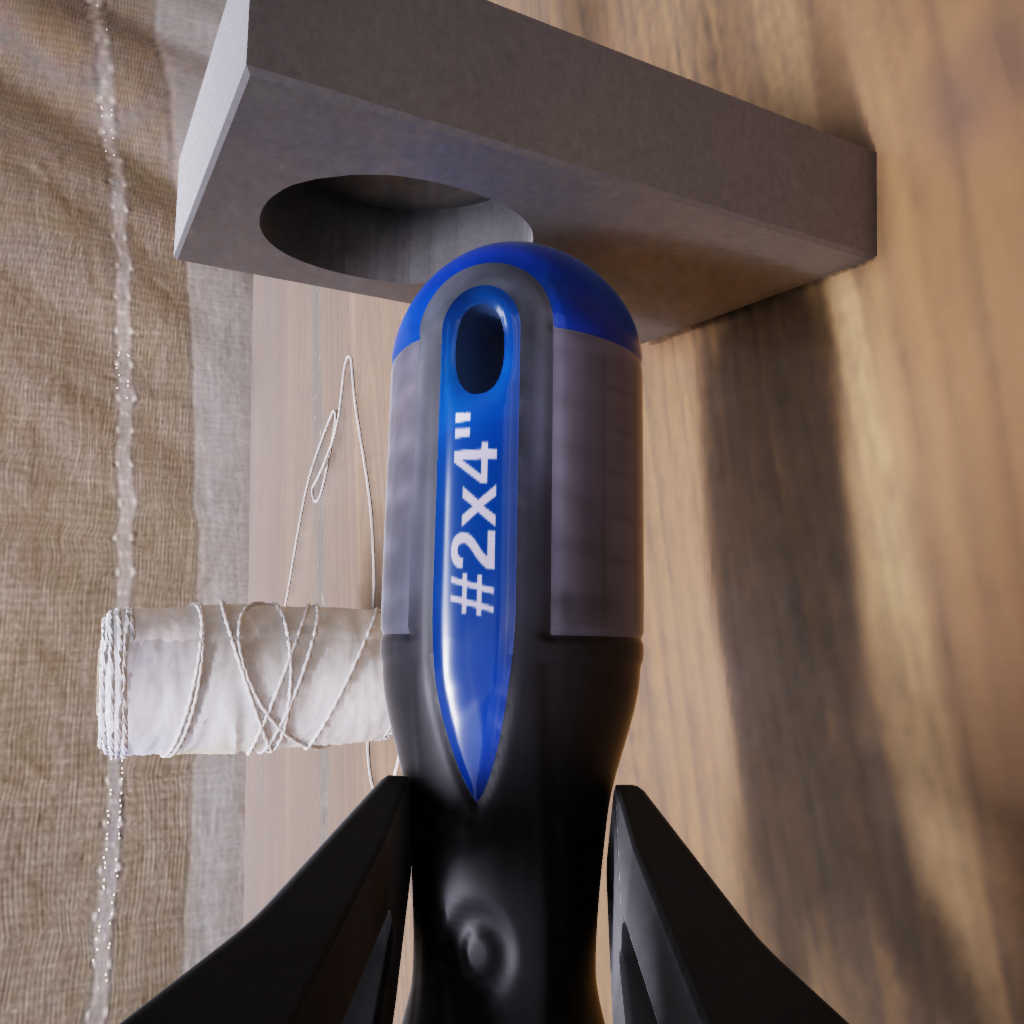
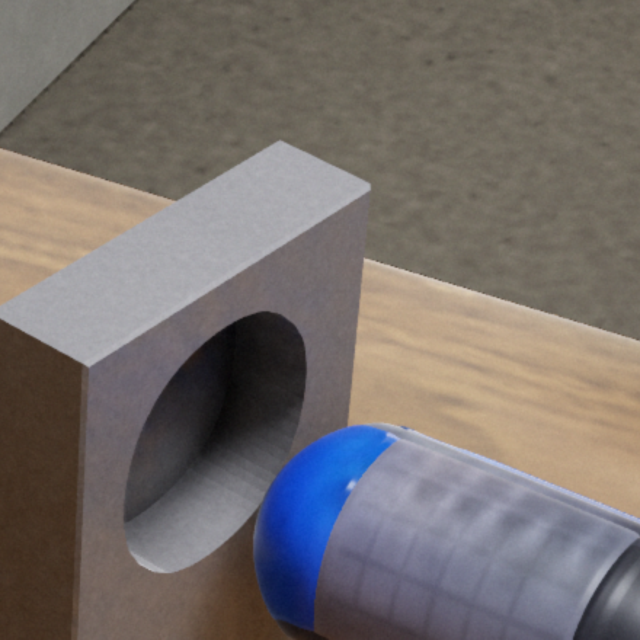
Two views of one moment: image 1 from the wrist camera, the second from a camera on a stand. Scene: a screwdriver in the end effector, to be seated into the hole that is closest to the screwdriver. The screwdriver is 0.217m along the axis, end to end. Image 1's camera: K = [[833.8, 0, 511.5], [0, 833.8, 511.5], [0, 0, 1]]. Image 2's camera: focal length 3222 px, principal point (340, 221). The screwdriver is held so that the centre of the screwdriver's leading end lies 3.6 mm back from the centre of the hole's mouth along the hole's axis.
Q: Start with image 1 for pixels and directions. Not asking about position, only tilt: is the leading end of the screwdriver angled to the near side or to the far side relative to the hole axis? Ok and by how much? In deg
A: 6° to the far side
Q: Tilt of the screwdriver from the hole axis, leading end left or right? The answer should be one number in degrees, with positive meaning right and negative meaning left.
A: 0
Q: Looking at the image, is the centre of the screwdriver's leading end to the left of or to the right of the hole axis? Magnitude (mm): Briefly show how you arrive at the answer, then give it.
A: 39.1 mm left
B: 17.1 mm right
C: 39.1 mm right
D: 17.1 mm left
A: Leading end at (517, 260), hole at (397, 237)
Gap along the axis ≈ 3.6 mm
Pushed straight in, it lands at (518, 236)
Its miss has a component of 120.8 px right
Scale that way ≈ 7.08 px/mm
Offset = 120.8 / 7.08 = 17.1 mm
So: B
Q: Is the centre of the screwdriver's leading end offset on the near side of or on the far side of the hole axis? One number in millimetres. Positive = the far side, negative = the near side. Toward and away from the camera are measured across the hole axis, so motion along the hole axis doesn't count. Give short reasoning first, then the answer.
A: Image 1: leading end at (517, 260), hole at (397, 237)
Image 2: leading end at (277, 506), hole at (217, 443)
Let g be the gap along the axis, d the offset away from image 1's camera, and s the offset to the right in image 1
s ≈ 17.1 mm
In image 1 it looks 1.7 mm out along the axis: 0.93 g + 0.37 d - 0.03 s = 1.7
In image 2 it looks 3.6 mm across the axis (down is positive): 0.92 d + 0.38 s = 3.6
Solving: g = 3.6 mm, d = -3.2 mm
So: -3.2
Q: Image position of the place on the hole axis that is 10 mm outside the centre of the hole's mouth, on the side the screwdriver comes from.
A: (395, 306)
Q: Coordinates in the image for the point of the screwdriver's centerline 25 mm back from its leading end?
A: (514, 433)
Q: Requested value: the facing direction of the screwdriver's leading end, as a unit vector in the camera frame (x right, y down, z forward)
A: [0.02, -0.98, 0.17]
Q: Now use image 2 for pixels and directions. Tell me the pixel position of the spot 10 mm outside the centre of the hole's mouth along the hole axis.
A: (276, 475)
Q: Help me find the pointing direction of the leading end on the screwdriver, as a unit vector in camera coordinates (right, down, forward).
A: [-0.84, -0.31, 0.44]
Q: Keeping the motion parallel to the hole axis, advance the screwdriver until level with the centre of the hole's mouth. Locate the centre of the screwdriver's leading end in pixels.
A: (257, 495)
